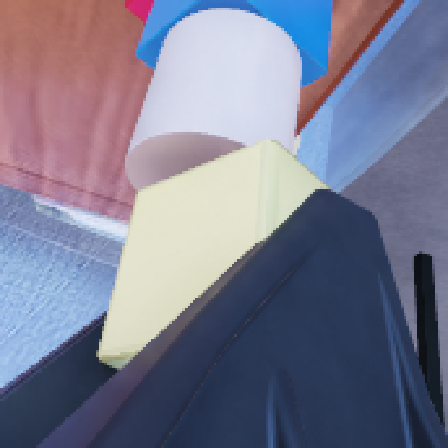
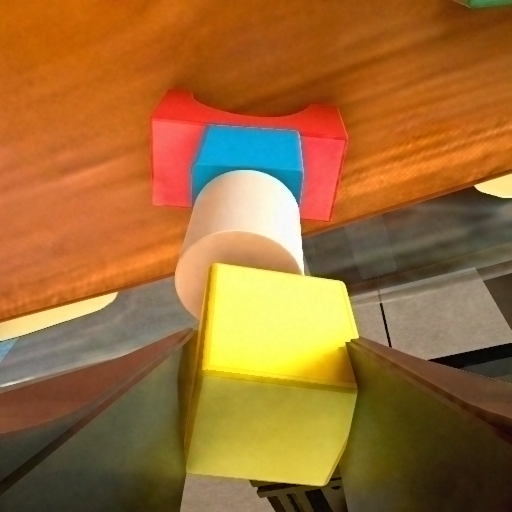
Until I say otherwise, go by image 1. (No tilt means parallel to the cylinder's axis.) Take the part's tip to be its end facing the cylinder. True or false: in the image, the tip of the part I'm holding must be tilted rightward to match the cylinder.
True

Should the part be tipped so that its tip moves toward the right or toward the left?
Its tip should move toward the right.

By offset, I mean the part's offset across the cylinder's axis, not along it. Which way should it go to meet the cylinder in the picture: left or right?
Left

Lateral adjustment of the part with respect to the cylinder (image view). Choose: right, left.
Left
